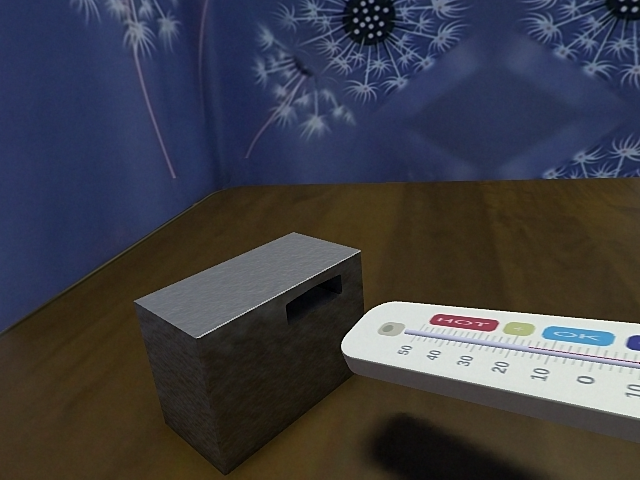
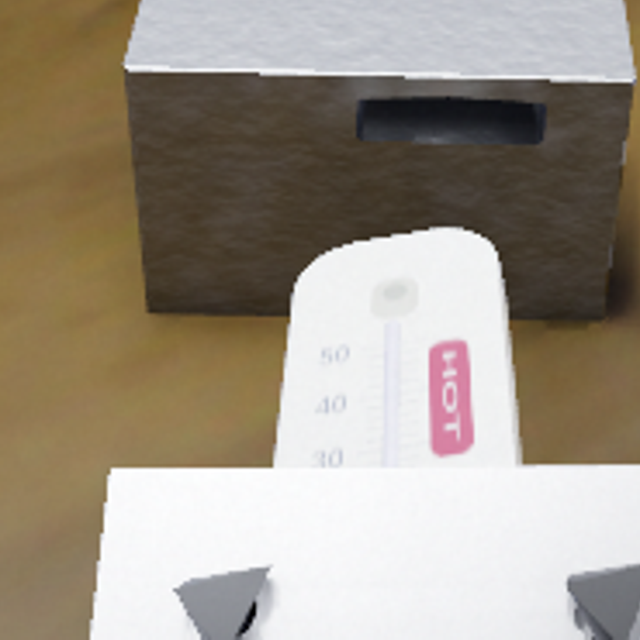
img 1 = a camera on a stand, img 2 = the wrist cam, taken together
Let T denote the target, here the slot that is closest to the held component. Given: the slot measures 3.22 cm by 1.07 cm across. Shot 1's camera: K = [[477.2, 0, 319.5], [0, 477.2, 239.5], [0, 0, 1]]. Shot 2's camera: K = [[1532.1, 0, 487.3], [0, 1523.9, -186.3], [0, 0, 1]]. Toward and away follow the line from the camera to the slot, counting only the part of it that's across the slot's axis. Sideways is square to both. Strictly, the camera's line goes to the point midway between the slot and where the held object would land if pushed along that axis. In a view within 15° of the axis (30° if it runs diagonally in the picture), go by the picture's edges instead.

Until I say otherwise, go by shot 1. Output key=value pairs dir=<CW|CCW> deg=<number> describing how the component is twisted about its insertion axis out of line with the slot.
dir=CCW deg=12

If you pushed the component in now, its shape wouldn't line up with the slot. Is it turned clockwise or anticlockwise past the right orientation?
It's turned anticlockwise past it.

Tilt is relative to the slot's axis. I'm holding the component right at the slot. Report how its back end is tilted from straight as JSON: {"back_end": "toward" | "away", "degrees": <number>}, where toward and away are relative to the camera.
{"back_end": "toward", "degrees": 7}

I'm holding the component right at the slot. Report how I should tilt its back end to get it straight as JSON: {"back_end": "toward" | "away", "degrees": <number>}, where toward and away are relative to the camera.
{"back_end": "away", "degrees": 7}

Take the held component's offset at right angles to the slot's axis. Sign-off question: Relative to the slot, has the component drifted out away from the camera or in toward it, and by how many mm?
In toward the camera, 5 mm

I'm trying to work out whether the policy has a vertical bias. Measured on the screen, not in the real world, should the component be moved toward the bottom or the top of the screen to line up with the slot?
Top

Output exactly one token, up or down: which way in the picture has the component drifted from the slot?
down

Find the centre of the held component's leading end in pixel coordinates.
(358, 333)

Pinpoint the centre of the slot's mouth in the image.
(315, 298)

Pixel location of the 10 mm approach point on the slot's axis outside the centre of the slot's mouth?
(333, 305)

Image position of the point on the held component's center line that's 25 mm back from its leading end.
(418, 342)

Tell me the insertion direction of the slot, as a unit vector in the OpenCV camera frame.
[-0.72, -0.19, 0.66]

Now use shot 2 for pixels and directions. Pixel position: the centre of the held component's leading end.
(400, 256)

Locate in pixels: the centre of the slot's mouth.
(451, 120)

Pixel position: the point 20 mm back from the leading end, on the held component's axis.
(399, 339)

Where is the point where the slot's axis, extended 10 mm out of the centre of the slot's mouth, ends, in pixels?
(451, 162)

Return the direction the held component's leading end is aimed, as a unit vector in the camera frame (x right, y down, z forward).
[-0.05, -0.32, 0.94]

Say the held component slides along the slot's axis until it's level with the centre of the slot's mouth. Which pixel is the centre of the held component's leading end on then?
(404, 127)

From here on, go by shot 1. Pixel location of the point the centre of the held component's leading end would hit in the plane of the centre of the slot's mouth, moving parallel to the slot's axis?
(302, 309)
